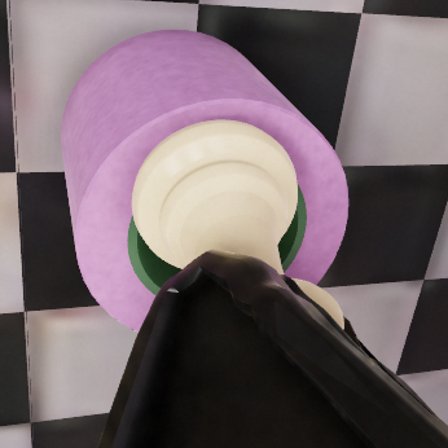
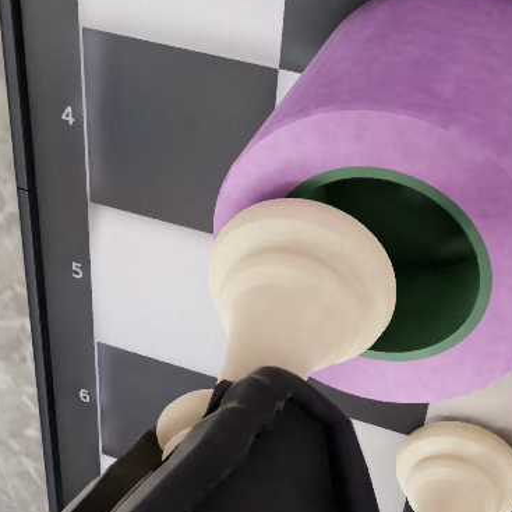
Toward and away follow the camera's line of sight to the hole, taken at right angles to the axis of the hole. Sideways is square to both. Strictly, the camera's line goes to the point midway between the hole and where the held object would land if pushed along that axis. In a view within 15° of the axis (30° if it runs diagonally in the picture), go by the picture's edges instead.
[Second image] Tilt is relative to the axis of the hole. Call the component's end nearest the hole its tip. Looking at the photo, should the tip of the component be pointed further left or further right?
It should be pointed further right.

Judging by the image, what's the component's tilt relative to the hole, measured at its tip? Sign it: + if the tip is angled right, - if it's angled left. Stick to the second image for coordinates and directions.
-4°

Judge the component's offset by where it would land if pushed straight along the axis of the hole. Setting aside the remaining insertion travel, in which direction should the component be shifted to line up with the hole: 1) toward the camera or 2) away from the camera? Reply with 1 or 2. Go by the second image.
1

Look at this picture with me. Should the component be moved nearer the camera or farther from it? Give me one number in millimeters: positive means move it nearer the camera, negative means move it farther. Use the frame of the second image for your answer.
+5 mm

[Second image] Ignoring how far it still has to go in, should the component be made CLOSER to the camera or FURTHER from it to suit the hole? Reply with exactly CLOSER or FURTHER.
CLOSER

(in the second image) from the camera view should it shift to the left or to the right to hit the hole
to the right
